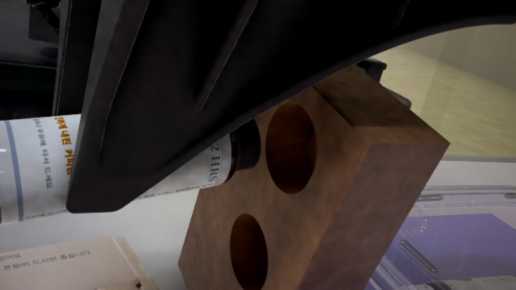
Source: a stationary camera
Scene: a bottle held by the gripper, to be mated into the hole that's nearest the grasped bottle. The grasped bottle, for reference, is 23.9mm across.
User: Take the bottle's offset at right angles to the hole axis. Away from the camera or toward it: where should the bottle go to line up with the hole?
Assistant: Toward it

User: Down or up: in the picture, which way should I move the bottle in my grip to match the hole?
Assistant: down

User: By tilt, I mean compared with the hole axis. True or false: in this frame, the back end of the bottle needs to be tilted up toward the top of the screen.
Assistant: True
